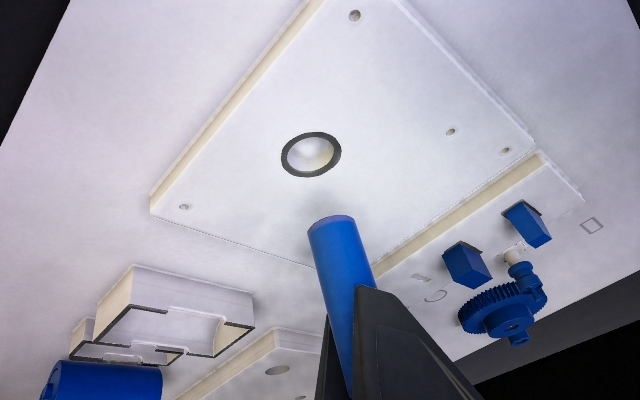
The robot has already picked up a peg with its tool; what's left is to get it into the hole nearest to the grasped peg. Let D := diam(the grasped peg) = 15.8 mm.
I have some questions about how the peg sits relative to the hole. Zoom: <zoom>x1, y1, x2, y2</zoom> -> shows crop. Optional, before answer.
<zoom>180, 80, 470, 370</zoom>
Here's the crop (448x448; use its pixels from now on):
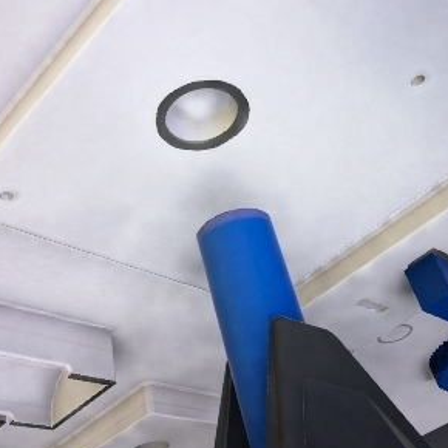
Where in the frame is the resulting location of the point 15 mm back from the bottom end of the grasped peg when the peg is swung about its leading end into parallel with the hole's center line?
(250, 289)
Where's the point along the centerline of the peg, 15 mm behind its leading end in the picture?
(252, 293)
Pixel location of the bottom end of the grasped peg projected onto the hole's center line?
(229, 216)
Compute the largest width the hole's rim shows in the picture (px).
75
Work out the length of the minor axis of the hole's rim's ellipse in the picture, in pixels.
54
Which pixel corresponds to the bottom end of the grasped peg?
(233, 227)
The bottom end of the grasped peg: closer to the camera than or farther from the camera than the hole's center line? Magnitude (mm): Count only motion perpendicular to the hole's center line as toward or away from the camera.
3.8 mm farther
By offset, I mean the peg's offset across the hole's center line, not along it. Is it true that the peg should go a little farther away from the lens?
No
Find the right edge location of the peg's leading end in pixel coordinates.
(270, 216)
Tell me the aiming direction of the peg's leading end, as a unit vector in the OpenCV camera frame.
[-0.24, -0.83, 0.51]
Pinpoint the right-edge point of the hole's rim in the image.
(238, 107)
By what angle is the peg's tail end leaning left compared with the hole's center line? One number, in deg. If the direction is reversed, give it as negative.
-1.0
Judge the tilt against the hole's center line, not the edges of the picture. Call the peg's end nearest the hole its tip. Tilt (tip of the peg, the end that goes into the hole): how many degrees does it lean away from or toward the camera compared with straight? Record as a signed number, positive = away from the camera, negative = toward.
-9.2°
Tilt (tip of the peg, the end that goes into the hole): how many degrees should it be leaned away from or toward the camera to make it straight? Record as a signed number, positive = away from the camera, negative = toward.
9.2°
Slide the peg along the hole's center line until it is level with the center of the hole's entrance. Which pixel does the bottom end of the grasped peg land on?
(206, 128)
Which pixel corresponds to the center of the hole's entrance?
(202, 117)
